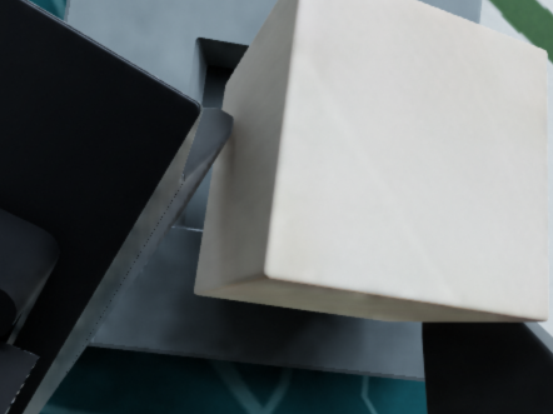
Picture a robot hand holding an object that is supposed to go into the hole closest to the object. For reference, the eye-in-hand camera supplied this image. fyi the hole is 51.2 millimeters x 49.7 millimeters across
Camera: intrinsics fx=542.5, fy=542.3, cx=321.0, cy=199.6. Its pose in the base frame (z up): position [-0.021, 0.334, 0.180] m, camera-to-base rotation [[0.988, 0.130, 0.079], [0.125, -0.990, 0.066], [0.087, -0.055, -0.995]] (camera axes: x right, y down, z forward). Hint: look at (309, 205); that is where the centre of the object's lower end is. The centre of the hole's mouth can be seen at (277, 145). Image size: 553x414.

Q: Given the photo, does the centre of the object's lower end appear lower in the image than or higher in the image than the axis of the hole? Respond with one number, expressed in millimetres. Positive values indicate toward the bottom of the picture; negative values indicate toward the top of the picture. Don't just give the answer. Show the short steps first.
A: Lower end at (309, 205), hole at (277, 145)
Gap along the axis ≈ 12.6 mm
Pushed straight in, it lands at (306, 207)
Its miss has a component of 61.8 px toward the bottom of the picture
Scale that way ≈ 3.78 px/mm
Offset = 61.8 / 3.78 = 16.3 mm
Answer: 16.3
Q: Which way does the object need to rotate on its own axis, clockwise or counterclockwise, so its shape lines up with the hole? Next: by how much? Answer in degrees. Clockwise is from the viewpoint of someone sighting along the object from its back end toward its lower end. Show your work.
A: Across its lower end, its midline runs from (298, 310) to (319, 109)
Matched to the hole, that would run from (300, 310) to (318, 108)
So it's rolled about 1° clockwise
Answer: Counterclockwise, 1°
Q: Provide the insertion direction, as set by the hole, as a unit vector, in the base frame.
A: [0.00, 0.00, -1.00]
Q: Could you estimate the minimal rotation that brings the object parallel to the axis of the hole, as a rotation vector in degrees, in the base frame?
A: [10, -17, 0]
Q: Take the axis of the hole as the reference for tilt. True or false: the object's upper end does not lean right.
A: false
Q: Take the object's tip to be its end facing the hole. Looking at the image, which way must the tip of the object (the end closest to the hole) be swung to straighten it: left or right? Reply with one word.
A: right
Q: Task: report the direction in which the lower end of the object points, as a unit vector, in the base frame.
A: [-0.29, -0.18, -0.94]
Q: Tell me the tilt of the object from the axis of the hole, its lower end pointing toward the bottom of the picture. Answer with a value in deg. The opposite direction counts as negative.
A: 8
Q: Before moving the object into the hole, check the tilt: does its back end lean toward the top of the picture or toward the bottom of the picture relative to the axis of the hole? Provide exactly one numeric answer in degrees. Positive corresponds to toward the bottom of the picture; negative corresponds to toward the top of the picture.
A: -8
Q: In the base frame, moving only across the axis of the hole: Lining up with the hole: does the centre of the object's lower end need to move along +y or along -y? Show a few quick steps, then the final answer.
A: Move right ≈ -7.7 mm, along [0.99, 0.13, 0.00]
Move toward the bottom of the picture ≈ -16.4 mm, along [0.13, -0.99, 0.00]
y: -7.7 × 0.13 + -16.4 × -0.99 = 15.2 mm
Answer: +y
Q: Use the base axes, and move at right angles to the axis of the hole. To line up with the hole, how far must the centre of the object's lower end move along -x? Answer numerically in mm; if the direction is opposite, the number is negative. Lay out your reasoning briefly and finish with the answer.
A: Move right ≈ -7.7 mm, along [0.99, 0.13, 0.00]
Move toward the bottom of the picture ≈ -16.4 mm, along [0.13, -0.99, 0.00]
x: -7.7 × 0.99 + -16.4 × 0.13 = -9.8 mm
Answer: 9.8
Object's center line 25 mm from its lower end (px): (356, 182)
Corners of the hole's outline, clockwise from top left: (196, 37), (381, 65), (358, 253), (168, 229)
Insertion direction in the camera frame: [-0.09, 0.05, 0.99]
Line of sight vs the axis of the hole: 9°
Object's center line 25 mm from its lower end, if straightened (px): (317, 199)
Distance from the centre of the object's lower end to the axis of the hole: 18.1 mm
